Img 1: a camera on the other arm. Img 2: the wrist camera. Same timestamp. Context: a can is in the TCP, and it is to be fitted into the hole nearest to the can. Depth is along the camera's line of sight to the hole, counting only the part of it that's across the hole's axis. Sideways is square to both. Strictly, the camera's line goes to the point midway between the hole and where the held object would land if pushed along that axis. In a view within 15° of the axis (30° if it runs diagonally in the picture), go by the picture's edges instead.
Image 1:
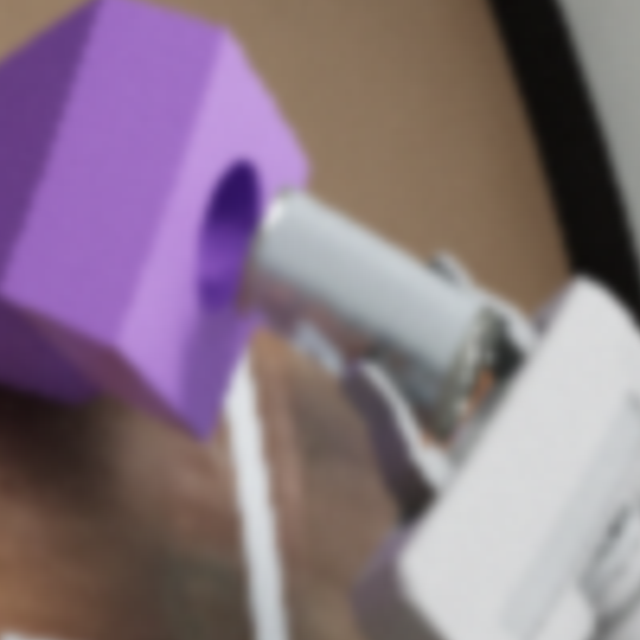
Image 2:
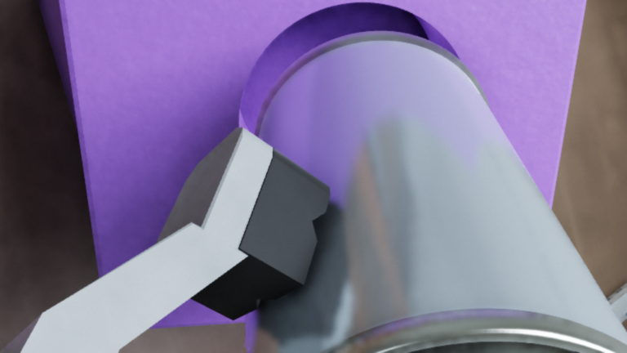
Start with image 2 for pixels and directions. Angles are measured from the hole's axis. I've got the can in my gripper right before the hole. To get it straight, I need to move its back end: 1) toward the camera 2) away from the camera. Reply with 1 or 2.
1
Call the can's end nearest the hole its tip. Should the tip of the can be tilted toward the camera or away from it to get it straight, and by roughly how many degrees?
Away from the camera, 4°
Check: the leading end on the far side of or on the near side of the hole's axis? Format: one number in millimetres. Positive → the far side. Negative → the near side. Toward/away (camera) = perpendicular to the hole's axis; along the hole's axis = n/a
-0.3
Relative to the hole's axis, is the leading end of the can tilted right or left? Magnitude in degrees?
right, 7°
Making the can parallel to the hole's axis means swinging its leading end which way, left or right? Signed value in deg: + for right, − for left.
-7
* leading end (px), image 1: (267, 251)
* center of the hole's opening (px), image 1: (229, 236)
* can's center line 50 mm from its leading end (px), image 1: (381, 321)
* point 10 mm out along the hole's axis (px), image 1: (251, 246)
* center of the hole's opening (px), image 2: (356, 121)
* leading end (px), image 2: (372, 143)
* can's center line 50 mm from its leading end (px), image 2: (406, 286)
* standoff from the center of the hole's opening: 16.8 mm
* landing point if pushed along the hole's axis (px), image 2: (359, 119)
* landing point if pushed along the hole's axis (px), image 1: (229, 234)
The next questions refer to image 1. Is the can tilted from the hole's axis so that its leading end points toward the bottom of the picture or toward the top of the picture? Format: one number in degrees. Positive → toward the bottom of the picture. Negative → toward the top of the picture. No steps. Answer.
-6
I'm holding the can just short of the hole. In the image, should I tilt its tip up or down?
Down
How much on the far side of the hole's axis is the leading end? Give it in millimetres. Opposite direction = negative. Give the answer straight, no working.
-0.5
